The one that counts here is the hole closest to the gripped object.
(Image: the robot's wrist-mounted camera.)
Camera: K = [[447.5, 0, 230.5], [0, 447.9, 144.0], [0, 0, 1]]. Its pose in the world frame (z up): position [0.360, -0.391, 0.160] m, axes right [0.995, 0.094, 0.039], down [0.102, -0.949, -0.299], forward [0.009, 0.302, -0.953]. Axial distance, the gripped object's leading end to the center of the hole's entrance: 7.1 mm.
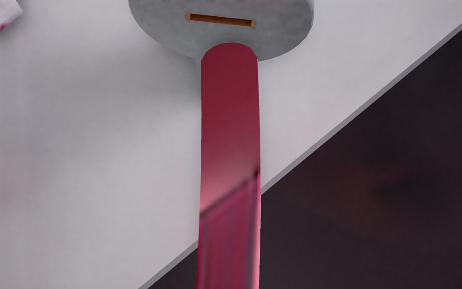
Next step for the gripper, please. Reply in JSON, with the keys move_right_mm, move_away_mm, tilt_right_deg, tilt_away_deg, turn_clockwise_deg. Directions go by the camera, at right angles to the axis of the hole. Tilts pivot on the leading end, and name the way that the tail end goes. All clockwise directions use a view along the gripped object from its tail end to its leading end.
{"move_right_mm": -3.5, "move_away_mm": 0.3, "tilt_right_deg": -4, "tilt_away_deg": -6, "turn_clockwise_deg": 7}
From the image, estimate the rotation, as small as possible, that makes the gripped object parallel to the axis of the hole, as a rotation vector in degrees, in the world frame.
[-6, 0, -4]
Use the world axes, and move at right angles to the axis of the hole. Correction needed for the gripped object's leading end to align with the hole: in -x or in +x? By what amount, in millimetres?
-x, 3 mm
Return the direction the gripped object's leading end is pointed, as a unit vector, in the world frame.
[-0.07, 0.99, 0.10]
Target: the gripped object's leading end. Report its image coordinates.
(230, 43)
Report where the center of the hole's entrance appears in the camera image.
(220, 20)
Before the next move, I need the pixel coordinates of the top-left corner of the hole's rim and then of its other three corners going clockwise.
(189, 13), (252, 20), (251, 26), (189, 20)
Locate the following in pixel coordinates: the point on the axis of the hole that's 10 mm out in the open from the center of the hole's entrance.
(216, 52)
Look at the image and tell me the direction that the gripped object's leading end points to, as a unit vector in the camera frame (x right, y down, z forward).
[0.03, -0.98, 0.21]
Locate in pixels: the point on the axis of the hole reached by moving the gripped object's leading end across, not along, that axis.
(217, 42)
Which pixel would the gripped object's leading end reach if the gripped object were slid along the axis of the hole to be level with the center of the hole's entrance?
(233, 20)
